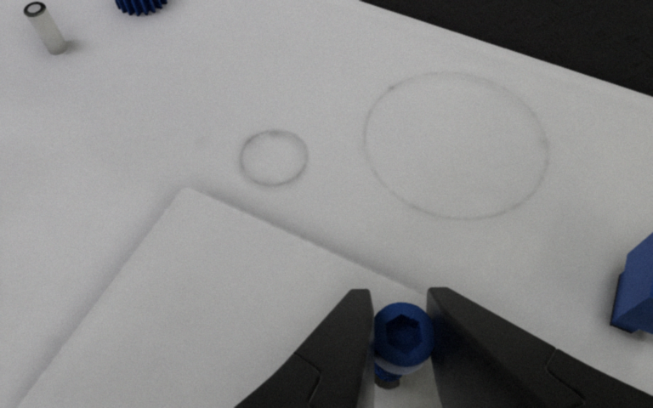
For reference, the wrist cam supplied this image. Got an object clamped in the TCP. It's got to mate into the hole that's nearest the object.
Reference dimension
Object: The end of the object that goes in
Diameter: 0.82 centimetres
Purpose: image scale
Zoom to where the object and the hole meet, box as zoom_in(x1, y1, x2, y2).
zoom_in(330, 308, 430, 408)
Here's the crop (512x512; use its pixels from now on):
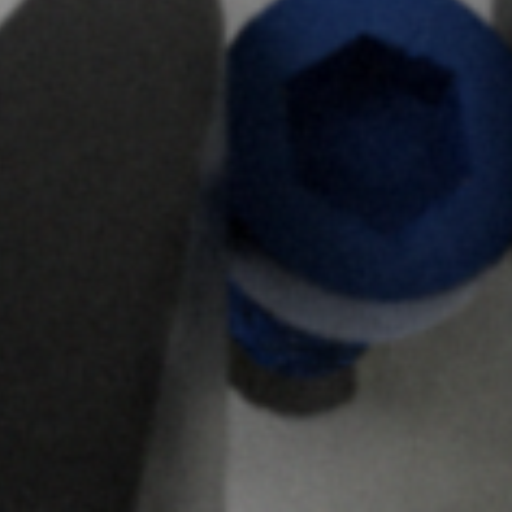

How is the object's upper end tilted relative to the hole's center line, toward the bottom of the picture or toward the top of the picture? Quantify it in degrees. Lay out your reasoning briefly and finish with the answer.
Lower end at (299, 288)
20 mm back along its center line: (351, 181)
If it were straight, that would be at (343, 173)
The difference has a component of 8.1 px toward the bottom of the picture
At about 24.6 px/mm, that's 8.1 / 24.6 = 0.3 mm
Its upper end leans asin(0.3 / 20) = 1° that way, so its lower end points toward the top of the picture
=> Down, 1 deg
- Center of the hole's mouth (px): (295, 316)
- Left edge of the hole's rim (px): (201, 316)
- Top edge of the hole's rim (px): (289, 221)
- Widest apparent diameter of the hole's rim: 196 px
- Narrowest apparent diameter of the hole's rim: 182 px
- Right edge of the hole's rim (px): (389, 316)

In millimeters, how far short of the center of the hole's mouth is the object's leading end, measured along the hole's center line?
Can't tell exactly from nearly end-on: about 0 to 6 mm. A look from the side would settle it.
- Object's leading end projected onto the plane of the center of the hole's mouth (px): (294, 301)
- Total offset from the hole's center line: 0.7 mm
